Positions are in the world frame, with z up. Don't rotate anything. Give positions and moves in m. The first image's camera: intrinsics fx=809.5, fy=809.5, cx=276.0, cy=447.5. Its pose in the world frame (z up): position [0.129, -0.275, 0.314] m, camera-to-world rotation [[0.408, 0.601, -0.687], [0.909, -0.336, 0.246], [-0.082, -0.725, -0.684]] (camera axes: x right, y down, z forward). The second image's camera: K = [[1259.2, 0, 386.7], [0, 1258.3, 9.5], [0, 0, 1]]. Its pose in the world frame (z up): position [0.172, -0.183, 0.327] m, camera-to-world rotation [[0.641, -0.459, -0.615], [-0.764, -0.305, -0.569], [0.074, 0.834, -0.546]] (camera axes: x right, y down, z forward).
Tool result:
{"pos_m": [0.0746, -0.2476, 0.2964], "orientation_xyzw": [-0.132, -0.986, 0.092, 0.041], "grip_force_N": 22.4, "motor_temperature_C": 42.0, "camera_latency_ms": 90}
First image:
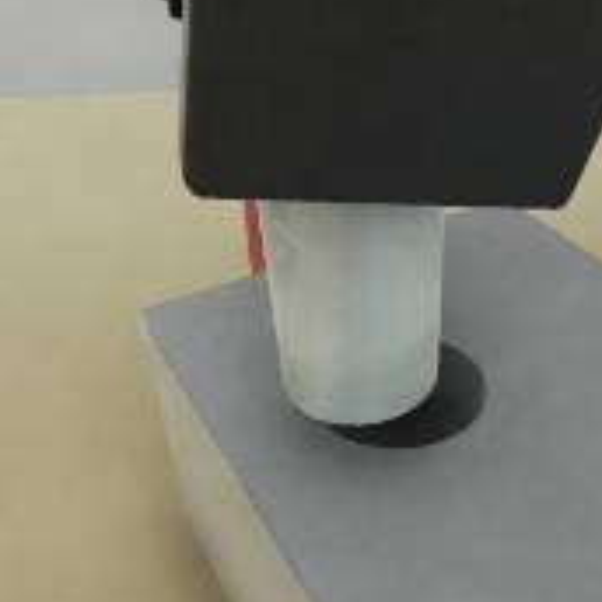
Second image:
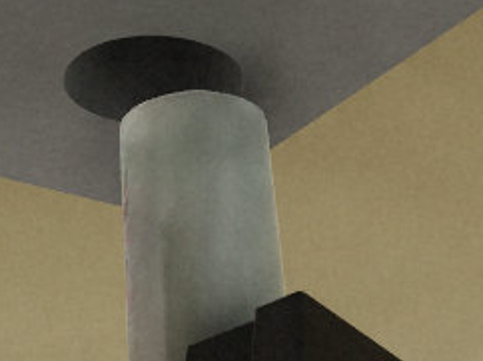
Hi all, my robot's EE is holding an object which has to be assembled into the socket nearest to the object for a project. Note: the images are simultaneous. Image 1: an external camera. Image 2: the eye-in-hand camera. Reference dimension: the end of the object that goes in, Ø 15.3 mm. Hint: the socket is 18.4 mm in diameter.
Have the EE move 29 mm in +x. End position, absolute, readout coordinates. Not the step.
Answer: [0.1036, -0.2476, 0.2964]
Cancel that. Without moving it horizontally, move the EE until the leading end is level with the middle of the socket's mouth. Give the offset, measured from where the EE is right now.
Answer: [0.0000, 0.0000, -0.0026]
